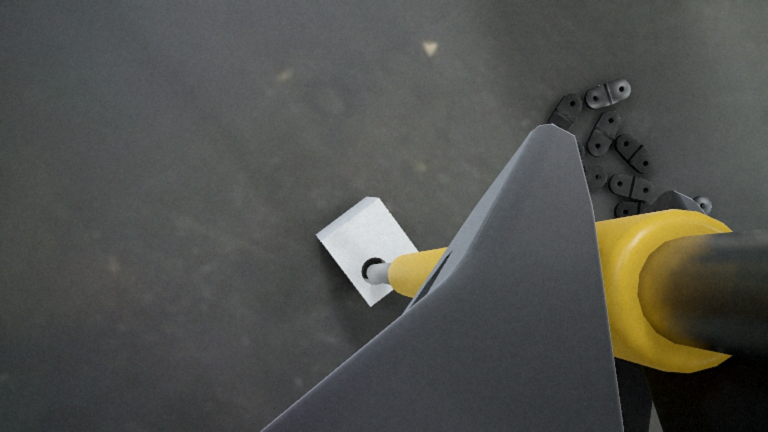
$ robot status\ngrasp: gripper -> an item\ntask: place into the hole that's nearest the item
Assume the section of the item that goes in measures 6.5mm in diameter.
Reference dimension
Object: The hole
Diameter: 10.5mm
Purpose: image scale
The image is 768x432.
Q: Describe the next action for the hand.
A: Swing the item's back end 3° right and 7° down in the image, pivoting on its leading end. Then guide it straight in.
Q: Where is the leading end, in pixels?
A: (375, 272)
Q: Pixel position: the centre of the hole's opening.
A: (375, 271)
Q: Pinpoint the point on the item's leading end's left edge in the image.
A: (366, 273)
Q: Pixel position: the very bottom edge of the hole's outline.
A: (375, 285)
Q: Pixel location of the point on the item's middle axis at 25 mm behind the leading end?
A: (381, 273)
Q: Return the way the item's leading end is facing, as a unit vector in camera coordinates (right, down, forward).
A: [-0.10, 0.08, 0.99]
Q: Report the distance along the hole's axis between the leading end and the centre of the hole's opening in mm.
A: Unclear when looking along the axis: probably 0 to 6 mm. A side view would settle it.
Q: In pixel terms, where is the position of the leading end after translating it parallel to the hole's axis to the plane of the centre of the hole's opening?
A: (374, 272)
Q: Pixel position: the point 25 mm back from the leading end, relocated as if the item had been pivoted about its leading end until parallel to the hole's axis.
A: (384, 281)
